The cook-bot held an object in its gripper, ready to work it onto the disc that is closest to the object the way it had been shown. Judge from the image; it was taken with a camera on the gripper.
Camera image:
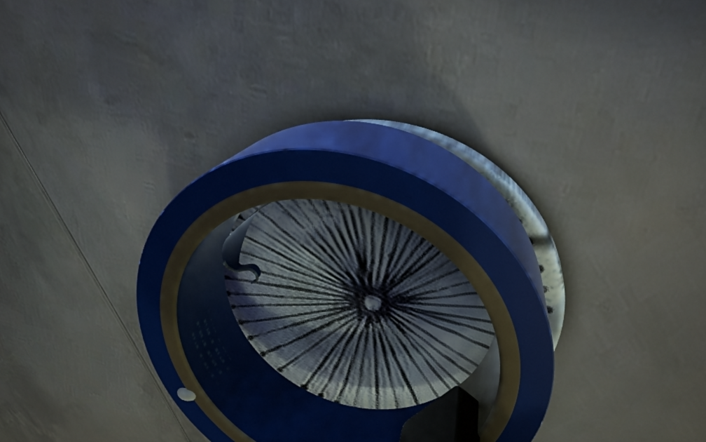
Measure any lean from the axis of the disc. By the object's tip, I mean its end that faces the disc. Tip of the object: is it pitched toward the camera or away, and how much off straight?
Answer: Away, 3.4°
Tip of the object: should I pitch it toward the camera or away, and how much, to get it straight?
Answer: Toward, 3.4°
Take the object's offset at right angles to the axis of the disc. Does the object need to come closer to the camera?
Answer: No.
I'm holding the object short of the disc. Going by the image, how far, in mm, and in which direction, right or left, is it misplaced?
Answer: 5.1 mm, left
